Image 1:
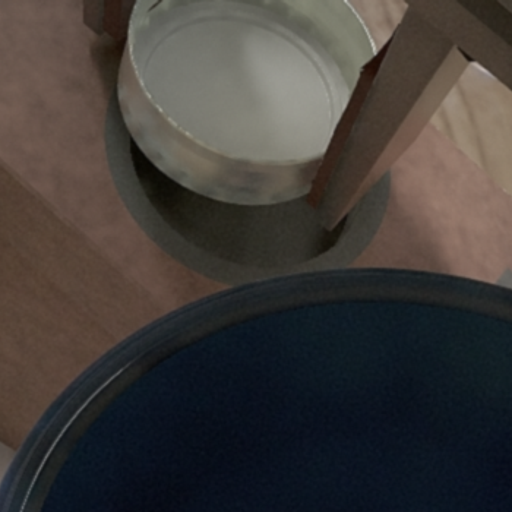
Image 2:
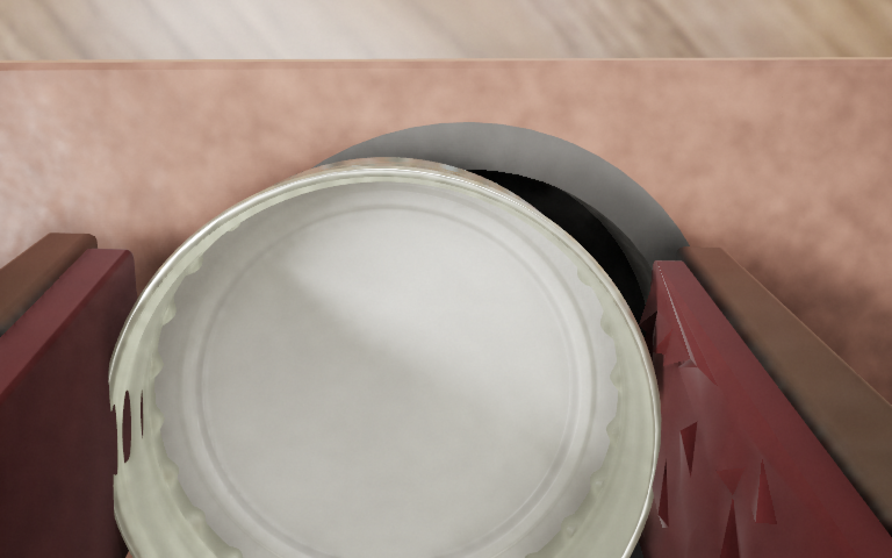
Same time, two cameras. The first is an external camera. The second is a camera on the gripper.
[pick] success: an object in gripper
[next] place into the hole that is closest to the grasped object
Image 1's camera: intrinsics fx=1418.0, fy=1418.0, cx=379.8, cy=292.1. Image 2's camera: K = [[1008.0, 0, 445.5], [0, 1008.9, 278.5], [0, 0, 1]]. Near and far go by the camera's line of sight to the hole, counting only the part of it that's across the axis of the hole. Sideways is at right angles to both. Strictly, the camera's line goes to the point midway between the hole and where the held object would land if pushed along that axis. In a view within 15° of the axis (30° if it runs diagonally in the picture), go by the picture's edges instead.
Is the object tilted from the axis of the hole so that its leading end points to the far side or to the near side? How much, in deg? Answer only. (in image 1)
Near side, 3°
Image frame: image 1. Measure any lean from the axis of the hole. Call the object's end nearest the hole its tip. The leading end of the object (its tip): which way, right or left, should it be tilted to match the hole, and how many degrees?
Left, 6°
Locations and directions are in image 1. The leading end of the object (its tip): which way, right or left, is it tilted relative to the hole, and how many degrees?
Right, 6°
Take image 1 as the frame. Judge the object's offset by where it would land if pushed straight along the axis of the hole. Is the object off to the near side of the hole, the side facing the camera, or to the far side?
far
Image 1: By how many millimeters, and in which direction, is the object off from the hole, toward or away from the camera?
3.6 mm away from the camera
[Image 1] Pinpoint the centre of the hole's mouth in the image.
(253, 150)
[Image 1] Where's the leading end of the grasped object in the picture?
(237, 102)
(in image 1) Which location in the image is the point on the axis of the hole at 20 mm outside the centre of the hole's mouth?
(294, 92)
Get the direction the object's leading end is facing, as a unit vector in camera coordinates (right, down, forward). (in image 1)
[-0.31, 0.44, 0.84]
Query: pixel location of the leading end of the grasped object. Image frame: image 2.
(388, 388)
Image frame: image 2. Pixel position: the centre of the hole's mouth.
(462, 398)
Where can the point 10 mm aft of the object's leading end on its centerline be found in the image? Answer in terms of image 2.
(385, 430)
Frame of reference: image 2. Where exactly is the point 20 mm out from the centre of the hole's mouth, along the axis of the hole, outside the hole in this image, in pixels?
(510, 497)
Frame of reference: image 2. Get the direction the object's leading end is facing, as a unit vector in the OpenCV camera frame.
[-0.03, -0.20, 0.98]
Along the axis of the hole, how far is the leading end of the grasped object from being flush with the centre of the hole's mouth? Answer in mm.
3.6 mm
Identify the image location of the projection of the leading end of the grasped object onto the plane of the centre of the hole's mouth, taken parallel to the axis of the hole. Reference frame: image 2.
(384, 374)
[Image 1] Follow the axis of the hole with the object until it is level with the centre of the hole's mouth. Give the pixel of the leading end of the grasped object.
(230, 112)
